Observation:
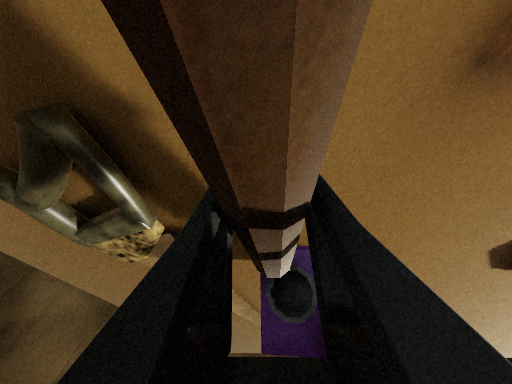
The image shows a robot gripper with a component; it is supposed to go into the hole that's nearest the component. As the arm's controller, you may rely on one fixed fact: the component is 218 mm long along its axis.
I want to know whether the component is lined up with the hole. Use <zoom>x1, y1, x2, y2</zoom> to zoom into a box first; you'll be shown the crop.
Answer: <zoom>190, 150, 380, 340</zoom>
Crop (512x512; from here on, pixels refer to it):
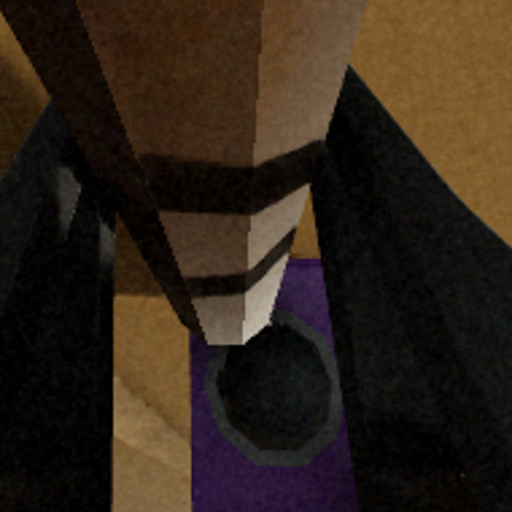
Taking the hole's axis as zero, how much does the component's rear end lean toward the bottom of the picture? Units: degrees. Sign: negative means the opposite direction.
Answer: -7
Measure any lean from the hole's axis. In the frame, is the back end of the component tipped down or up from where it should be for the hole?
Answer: up
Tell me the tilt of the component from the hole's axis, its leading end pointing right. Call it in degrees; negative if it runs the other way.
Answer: -4
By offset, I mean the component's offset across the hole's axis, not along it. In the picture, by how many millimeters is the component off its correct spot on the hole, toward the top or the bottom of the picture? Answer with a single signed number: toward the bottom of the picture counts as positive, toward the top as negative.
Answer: -27.9 mm
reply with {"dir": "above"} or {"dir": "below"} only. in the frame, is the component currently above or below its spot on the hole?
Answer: {"dir": "above"}
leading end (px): (222, 291)
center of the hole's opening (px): (272, 382)
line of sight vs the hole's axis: 4°
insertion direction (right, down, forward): [0.17, 0.45, 0.87]
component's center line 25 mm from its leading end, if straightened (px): (216, 283)
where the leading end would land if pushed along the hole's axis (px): (224, 292)
